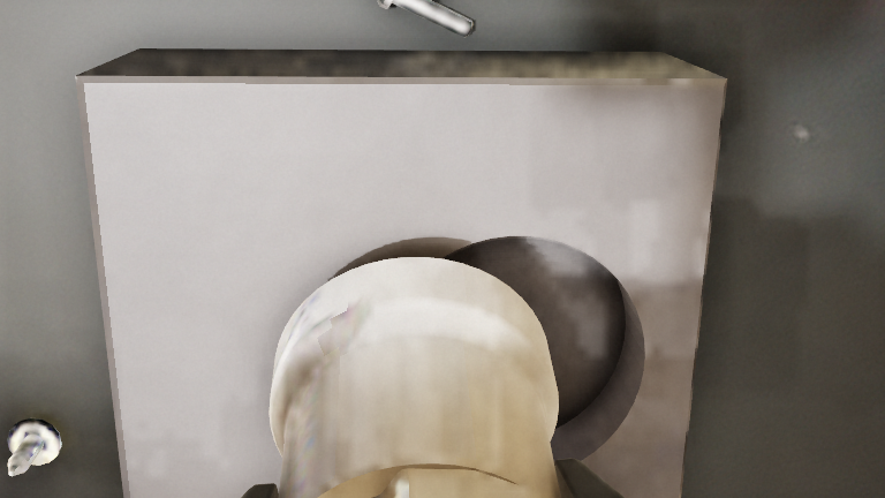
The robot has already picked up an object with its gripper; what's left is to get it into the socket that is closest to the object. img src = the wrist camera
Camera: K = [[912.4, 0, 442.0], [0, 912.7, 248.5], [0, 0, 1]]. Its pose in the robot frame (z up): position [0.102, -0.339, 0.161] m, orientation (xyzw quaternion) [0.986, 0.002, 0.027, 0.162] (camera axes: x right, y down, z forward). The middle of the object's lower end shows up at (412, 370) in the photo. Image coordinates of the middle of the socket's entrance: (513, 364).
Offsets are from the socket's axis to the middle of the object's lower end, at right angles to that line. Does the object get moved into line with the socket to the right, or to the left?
right
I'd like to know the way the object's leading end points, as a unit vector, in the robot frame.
[-0.01, 0.23, -0.97]
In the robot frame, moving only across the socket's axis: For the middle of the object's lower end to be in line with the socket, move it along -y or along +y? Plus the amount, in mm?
-y, 1.5 mm
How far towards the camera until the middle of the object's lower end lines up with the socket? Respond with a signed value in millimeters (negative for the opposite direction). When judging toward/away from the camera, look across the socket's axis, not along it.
-4.1
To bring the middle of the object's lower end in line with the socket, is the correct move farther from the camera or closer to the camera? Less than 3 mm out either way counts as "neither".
farther
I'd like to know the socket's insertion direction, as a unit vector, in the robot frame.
[0.00, 0.00, -1.00]
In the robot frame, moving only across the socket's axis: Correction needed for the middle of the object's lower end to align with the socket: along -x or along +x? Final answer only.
+x
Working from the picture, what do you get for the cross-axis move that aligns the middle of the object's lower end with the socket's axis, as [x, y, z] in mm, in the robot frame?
[15.6, -1.5, 0.0]
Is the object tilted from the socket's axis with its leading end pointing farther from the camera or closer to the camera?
closer
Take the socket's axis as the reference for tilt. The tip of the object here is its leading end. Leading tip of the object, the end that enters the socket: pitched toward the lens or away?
Toward the lens
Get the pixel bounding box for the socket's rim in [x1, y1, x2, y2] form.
[380, 236, 645, 481]
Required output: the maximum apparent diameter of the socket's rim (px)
267 px
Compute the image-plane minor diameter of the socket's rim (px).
243 px
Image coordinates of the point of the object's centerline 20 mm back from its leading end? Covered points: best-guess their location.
(418, 469)
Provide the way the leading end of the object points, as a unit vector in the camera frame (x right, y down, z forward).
[-0.06, -0.53, 0.85]
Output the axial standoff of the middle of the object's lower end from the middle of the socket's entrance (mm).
4.5 mm
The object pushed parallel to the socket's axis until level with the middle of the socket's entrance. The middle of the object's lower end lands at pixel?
(412, 357)
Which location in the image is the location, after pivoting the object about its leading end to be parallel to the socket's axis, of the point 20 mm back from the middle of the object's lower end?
(416, 440)
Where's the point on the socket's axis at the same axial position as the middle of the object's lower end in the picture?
(516, 378)
